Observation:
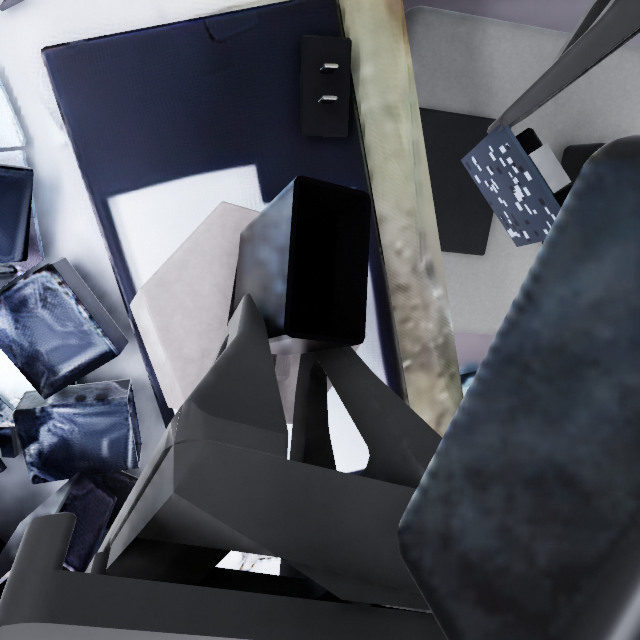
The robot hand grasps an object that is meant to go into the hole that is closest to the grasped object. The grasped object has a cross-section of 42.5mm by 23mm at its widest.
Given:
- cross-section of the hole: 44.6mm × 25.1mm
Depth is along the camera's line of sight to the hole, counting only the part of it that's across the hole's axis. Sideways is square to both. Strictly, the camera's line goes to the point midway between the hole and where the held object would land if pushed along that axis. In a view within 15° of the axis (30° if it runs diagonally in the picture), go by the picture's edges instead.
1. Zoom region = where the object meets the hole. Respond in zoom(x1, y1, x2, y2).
zoom(110, 140, 410, 440)
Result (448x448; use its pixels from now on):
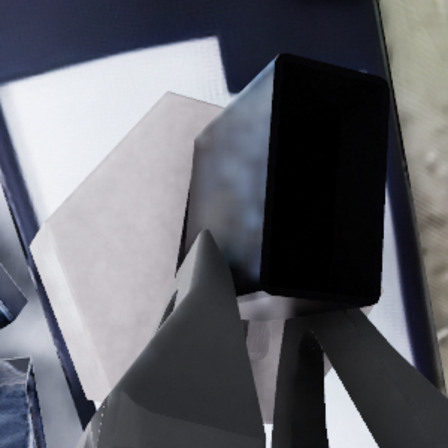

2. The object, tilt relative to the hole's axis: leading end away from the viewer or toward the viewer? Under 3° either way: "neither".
neither

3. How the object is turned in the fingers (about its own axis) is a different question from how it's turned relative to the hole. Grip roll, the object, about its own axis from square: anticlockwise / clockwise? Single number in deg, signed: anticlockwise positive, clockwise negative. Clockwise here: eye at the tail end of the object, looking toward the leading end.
+11

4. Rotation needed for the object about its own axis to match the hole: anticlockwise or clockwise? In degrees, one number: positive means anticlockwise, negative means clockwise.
-4

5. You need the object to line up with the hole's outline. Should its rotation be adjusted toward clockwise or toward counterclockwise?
It should be adjusted toward clockwise.

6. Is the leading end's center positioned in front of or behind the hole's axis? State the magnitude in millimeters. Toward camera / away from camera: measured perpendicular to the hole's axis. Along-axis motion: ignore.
Behind, 3 mm

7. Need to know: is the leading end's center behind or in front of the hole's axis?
Behind
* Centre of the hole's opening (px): (230,260)
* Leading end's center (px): (233,228)
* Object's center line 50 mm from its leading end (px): (326,181)
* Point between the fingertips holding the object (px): (254,268)
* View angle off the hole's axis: 20°
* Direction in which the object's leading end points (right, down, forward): [-0.42, 0.12, 0.90]
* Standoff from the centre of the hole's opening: 2 mm
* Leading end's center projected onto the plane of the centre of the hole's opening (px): (231,229)
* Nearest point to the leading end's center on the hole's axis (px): (232,259)
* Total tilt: 0°
